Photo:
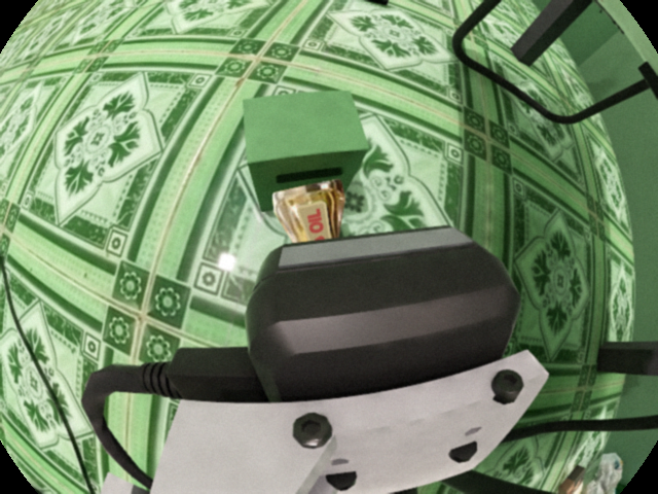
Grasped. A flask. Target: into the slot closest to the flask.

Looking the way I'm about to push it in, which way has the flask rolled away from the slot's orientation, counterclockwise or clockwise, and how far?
Counterclockwise, 10°.
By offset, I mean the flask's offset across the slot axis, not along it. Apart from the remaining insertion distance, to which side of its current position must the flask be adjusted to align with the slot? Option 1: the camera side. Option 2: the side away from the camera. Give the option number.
2
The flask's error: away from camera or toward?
Toward the camera.
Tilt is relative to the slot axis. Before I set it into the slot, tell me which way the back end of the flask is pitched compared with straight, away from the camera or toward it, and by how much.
Away from the camera by 4°
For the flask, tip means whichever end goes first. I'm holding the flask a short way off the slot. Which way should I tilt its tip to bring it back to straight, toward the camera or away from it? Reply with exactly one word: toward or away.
away
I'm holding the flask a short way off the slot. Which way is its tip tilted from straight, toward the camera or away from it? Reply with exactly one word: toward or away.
toward
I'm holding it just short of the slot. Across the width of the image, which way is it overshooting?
To the left.
